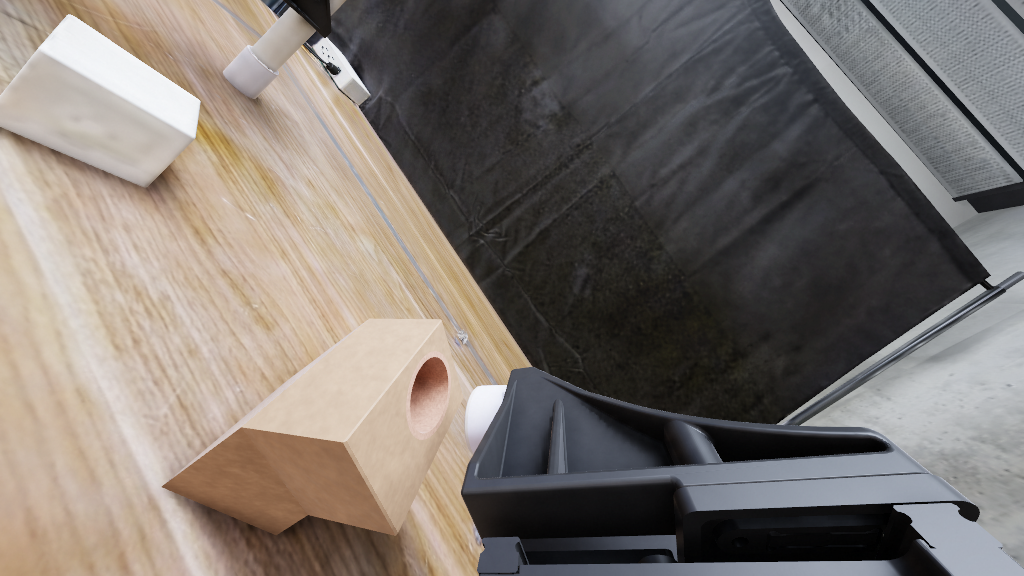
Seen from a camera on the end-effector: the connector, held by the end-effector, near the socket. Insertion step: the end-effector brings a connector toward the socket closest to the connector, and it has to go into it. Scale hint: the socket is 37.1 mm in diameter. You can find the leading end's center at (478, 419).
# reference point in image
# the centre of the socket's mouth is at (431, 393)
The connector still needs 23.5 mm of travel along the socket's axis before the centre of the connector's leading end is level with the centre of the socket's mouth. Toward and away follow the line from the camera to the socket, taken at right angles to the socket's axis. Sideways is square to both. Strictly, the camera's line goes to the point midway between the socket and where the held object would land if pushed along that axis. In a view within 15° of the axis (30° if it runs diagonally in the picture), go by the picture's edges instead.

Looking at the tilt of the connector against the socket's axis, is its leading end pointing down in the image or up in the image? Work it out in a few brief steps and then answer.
Leading end at (478, 419)
10 mm back along its center line: (496, 420)
If it were straight, that would be at (497, 421)
The difference has a component of 1.8 px up in the image
At about 2.15 px/mm, that's 1.8 / 2.15 = 0.8 mm
Its rear end leans asin(0.8 / 10) = 5° that way, so its leading end points down in the image
So: Down
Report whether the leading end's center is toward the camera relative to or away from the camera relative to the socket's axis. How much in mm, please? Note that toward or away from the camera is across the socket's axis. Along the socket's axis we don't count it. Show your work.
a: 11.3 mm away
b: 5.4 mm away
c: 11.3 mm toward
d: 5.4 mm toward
Leading end at (478, 419), socket at (431, 393)
Gap along the axis ≈ 23.5 mm
Pushed straight in, it lands at (438, 415)
Its miss has a component of 10.4 px away from the camera
Scale that way ≈ 0.92 px/mm
Offset = 10.4 / 0.92 = 11.3 mm
So: a
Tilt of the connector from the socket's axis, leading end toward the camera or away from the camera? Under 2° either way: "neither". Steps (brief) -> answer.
Leading end at (478, 419)
10 mm back along its center line: (496, 420)
If it were straight, that would be at (497, 421)
The difference has a component of 0.5 px toward the camera
At about 0.59 px/mm, that's 0.5 / 0.59 = 0.8 mm
Its rear end leans asin(0.8 / 10) = 5° that way, so its leading end points away from the camera
So: Away
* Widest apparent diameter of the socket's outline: 77 px
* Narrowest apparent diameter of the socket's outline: 36 px
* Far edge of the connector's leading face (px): (491, 420)
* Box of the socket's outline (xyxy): [410, 357, 448, 432]
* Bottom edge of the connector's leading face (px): (476, 457)
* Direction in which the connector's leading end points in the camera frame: [-0.94, 0.12, 0.31]
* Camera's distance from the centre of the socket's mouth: 17.1 cm
